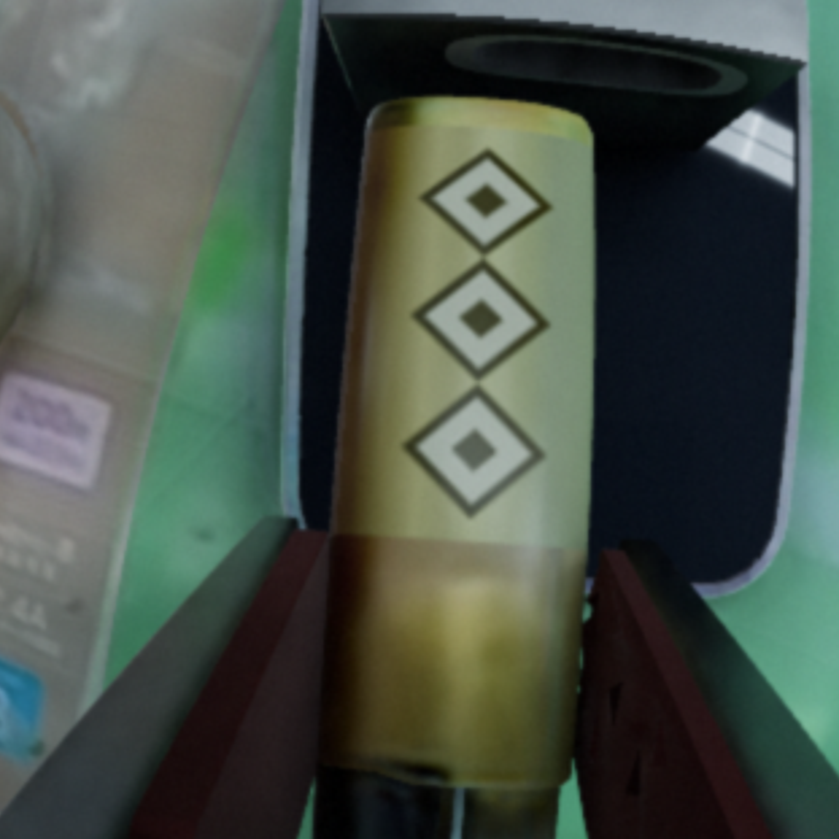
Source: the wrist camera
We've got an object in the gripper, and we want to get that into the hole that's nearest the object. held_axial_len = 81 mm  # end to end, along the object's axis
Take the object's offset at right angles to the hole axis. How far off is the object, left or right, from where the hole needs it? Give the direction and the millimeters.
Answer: 12.5 mm left
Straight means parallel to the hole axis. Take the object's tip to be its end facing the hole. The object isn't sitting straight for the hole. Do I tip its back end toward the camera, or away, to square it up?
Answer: Away
